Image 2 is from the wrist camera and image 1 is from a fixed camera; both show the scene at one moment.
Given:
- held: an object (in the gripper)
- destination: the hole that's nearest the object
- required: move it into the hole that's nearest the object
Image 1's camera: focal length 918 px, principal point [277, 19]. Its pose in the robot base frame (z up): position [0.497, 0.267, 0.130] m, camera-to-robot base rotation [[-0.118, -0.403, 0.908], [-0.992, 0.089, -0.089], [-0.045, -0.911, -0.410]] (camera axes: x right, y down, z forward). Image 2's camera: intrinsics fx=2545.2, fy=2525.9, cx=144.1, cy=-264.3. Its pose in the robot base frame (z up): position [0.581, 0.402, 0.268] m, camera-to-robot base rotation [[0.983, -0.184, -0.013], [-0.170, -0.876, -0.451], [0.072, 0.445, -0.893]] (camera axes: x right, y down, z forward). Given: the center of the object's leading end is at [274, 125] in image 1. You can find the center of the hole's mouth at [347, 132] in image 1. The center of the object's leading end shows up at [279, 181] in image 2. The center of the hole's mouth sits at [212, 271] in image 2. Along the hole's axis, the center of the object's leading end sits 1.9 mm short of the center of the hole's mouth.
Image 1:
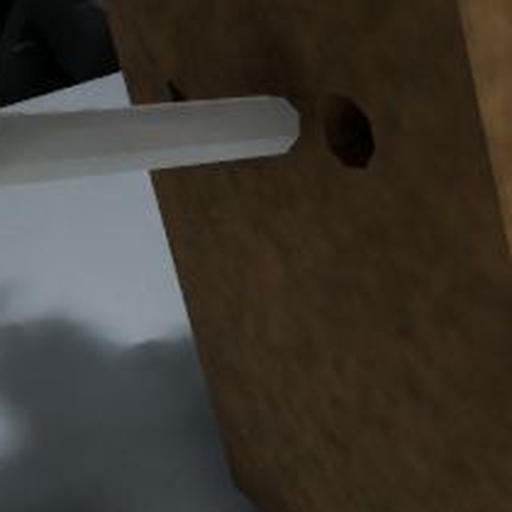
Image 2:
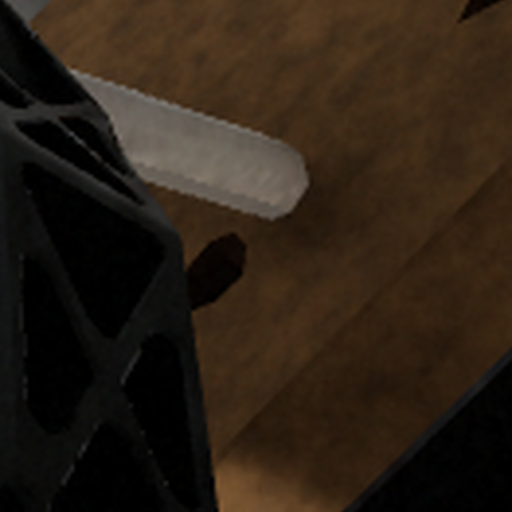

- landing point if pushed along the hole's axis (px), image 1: [289, 119]
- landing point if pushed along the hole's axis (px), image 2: [292, 193]
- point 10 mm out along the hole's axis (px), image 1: [266, 168]
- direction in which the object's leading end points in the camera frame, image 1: [0.63, 0.04, 0.77]
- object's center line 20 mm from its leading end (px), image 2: [128, 132]
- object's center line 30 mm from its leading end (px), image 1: [44, 143]
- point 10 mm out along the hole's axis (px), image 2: [143, 206]

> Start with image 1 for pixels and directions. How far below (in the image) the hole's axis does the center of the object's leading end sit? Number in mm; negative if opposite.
-4

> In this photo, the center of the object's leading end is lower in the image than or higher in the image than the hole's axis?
higher

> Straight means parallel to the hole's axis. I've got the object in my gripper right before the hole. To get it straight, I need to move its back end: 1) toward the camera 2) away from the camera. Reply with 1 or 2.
2

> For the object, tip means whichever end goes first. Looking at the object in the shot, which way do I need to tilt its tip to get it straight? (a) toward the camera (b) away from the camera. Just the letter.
a

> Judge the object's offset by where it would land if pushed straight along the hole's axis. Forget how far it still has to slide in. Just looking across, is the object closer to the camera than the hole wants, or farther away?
farther away

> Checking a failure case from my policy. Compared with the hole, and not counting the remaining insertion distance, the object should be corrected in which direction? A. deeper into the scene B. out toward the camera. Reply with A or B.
B
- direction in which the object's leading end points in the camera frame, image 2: [0.69, 0.33, 0.65]

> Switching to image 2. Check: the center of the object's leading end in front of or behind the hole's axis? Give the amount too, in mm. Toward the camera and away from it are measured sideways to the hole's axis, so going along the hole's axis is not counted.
in front, 1 mm

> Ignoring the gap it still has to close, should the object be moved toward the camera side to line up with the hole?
No
